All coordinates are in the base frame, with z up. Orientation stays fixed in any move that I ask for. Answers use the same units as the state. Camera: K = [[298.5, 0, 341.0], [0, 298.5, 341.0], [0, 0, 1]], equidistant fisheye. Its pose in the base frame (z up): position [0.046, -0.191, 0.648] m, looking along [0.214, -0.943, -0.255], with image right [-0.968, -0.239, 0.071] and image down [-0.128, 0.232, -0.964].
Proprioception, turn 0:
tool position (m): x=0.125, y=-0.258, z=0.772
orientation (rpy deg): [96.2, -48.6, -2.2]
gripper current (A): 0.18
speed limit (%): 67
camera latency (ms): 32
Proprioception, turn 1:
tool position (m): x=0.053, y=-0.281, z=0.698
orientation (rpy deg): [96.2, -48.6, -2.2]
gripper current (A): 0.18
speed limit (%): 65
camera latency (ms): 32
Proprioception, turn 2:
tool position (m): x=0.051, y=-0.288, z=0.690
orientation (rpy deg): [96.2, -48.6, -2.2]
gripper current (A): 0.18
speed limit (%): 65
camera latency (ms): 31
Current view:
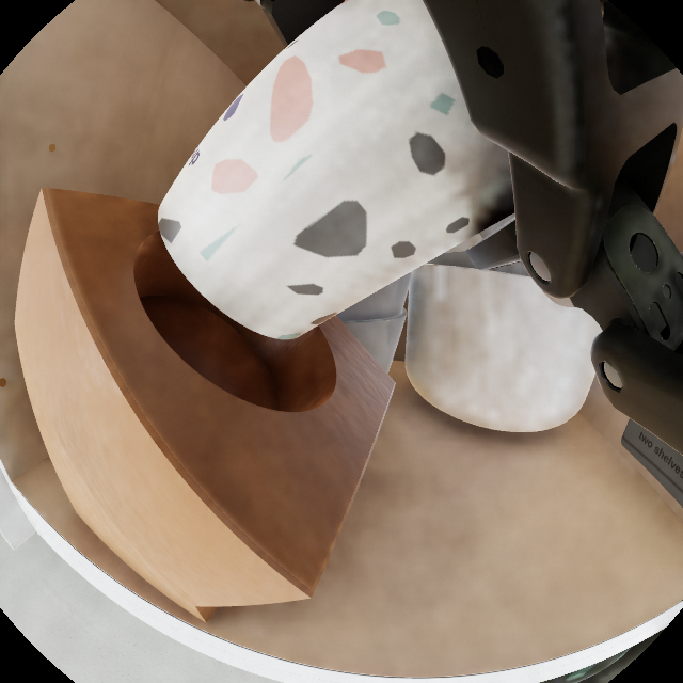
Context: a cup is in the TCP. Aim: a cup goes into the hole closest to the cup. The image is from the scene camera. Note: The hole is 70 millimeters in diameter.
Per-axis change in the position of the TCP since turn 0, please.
x=-0.074, y=-0.030, z=-0.082
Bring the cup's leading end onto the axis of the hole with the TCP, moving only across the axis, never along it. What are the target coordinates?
x=0.041, y=-0.283, z=0.681
